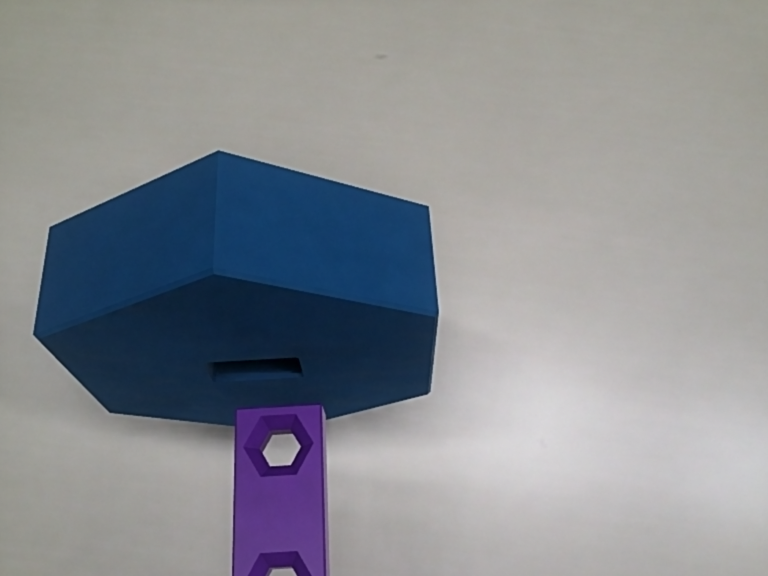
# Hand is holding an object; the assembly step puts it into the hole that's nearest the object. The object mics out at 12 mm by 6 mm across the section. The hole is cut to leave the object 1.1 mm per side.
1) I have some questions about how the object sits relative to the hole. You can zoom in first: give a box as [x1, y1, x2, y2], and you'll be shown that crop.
[100, 206, 470, 576]
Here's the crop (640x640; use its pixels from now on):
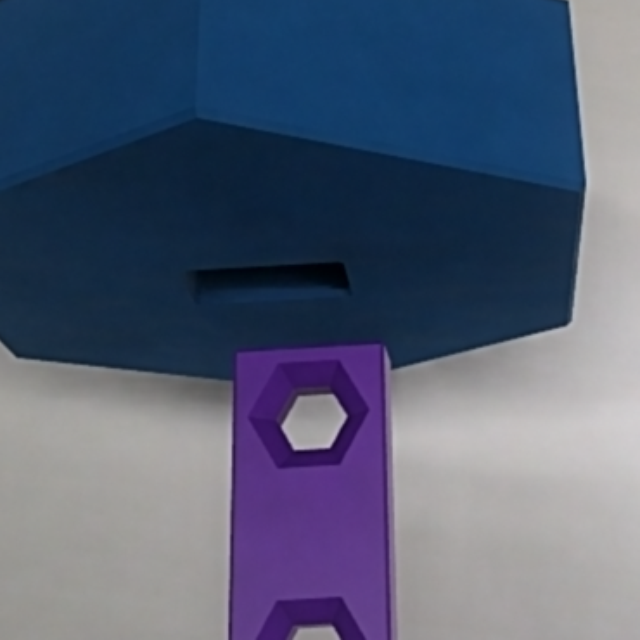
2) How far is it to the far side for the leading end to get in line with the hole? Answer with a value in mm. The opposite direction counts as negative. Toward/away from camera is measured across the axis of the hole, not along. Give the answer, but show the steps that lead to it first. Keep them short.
Leading end at [313, 354], hole at [267, 283]
Gap along the axis ≈ 8.8 mm
Pushed straight in, it lands at [313, 255]
Its miss has a component of 28.7 px to the near side
Scale that way ≈ 4.4 px/mm
Offset = 28.7 / 4.4 = 6.5 mm
Final answer: 6.5
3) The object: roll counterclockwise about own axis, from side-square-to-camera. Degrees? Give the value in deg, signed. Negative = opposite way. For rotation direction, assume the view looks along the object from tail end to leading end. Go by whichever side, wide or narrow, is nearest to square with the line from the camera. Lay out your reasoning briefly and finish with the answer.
Across its leading end, its midline runs from [240, 358] to [387, 350]
Square to the camera, that would run from [238, 356] to [387, 352]
So it's rolled about 8° counterclockwise
Final answer: 8
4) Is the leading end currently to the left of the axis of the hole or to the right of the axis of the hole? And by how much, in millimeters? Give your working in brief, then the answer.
Leading end at [313, 354], hole at [267, 283]
Gap along the axis ≈ 8.8 mm
Pushed straight in, it lands at [313, 255]
Its miss has a component of 45.9 px right
Scale that way ≈ 11.72 px/mm
Offset = 45.9 / 11.72 = 3.9 mm
Final answer: right, 3.9 mm
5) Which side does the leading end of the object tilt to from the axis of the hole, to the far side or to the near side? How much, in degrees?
near side, 3°
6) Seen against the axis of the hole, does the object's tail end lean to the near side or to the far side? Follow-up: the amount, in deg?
far side, 3°
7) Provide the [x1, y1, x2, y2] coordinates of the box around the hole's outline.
[177, 261, 352, 305]
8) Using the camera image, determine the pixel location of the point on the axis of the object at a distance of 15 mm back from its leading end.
[314, 543]
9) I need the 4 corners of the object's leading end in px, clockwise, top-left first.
[233, 349], [383, 340], [390, 359], [246, 368]
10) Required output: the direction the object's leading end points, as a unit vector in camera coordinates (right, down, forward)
[-0.05, -0.91, 0.40]
